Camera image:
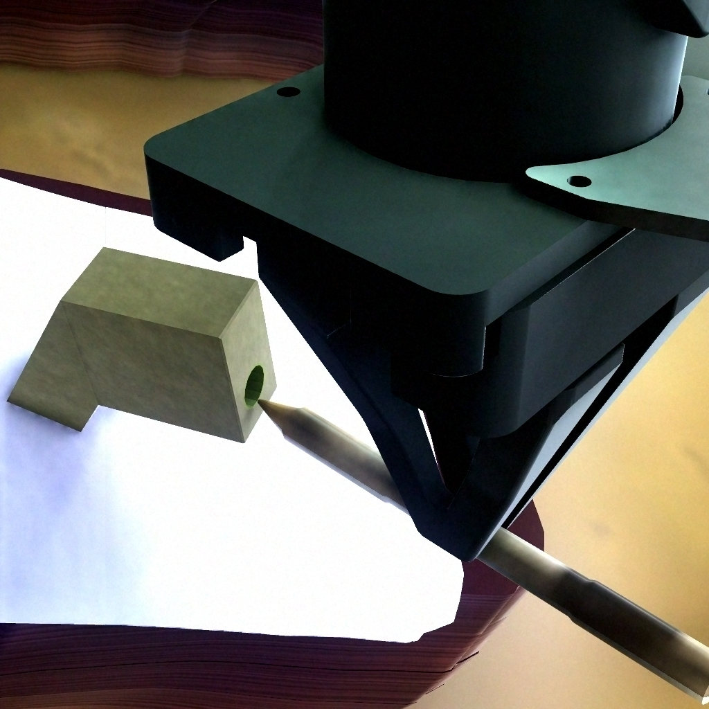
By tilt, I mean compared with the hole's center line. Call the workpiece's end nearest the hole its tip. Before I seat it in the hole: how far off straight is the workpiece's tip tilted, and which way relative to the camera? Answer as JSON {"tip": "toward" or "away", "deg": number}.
{"tip": "away", "deg": 15}
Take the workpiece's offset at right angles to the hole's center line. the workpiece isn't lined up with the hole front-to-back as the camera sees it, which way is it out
back, away from the camera
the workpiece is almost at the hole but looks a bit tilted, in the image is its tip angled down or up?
its tip is angled up.
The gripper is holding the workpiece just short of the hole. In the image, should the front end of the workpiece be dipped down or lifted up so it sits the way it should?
down
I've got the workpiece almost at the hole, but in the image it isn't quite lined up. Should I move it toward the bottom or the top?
top
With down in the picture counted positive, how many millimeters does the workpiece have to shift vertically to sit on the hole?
-3 mm
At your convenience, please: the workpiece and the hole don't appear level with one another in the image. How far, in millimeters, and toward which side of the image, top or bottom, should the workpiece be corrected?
Toward the top, 3 mm
